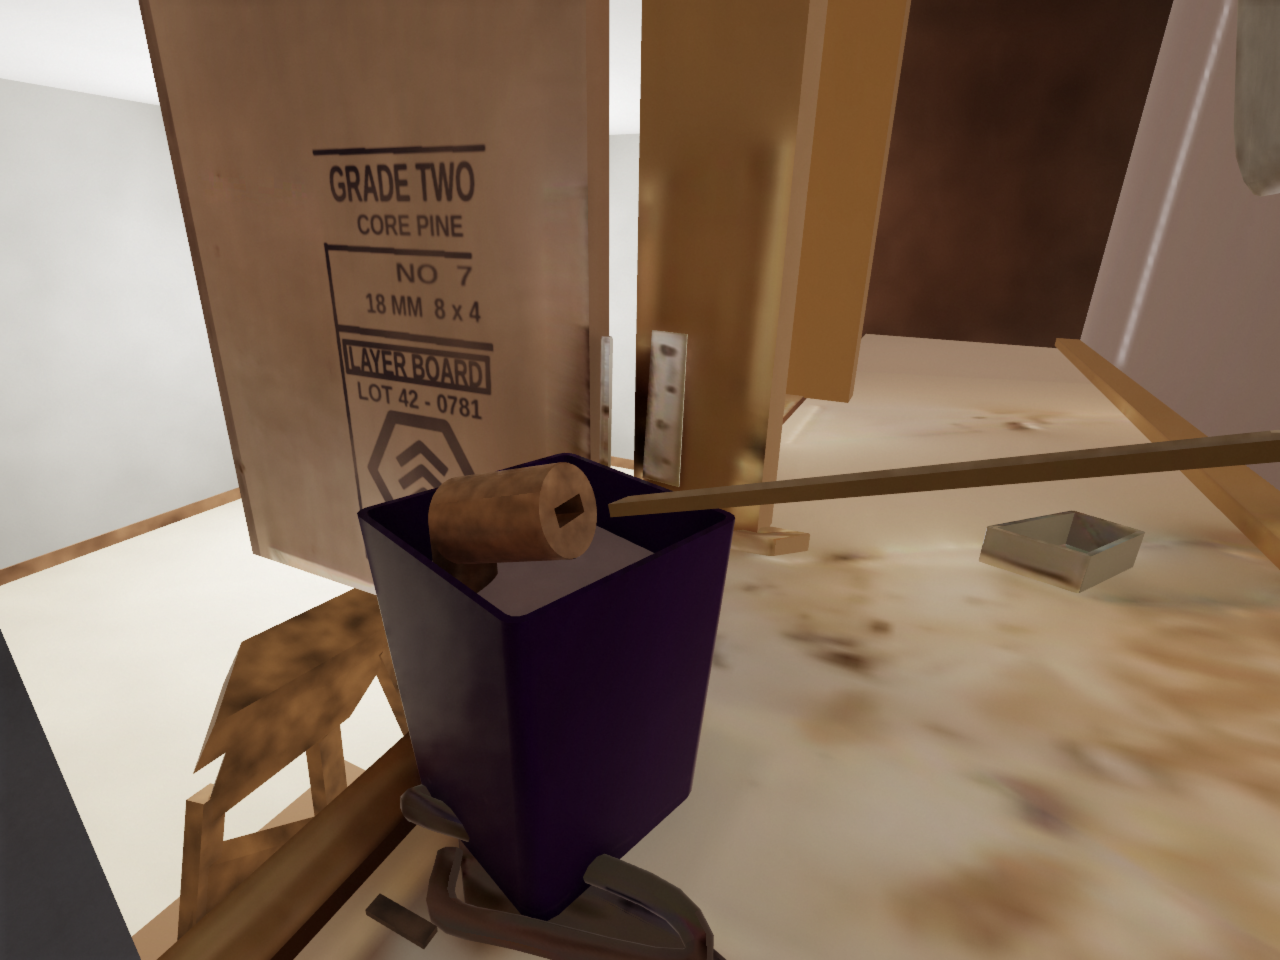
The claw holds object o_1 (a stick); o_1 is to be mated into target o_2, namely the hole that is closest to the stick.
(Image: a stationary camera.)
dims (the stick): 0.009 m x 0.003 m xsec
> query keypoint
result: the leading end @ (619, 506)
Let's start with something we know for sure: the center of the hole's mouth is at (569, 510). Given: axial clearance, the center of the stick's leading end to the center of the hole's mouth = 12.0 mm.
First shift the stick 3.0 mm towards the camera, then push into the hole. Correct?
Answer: Not yet. Twist the stick 8 degrees counterclockwise, as seen from its rear end. Then make that move, and push it straight in.
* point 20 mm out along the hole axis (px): (643, 503)
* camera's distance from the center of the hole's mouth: 14.7 cm
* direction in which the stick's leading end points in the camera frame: [-0.85, 0.10, 0.51]
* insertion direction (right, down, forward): [-0.86, 0.10, 0.50]
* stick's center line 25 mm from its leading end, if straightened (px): (720, 497)
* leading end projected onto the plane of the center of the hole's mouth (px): (577, 510)
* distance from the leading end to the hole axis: 3.0 mm
